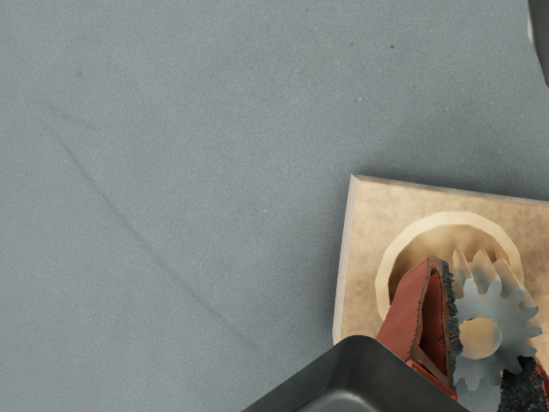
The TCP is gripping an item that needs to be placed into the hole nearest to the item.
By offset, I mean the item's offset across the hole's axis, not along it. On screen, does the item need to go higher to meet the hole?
Yes
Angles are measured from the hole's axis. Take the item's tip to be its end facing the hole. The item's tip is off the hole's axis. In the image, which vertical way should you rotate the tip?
Down
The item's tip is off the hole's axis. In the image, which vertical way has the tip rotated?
Up
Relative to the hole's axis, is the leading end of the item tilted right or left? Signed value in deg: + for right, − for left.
+8.7
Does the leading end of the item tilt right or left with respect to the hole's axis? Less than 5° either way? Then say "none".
Right
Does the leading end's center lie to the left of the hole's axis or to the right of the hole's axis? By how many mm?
Right, 3.0 mm
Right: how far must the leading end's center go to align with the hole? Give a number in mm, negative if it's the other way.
-3.0
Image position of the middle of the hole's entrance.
(452, 287)
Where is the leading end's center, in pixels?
(465, 302)
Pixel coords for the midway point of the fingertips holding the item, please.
(469, 315)
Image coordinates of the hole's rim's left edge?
(387, 292)
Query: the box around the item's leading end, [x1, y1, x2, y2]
[406, 248, 522, 350]
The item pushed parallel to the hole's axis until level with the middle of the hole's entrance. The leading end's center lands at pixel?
(460, 297)
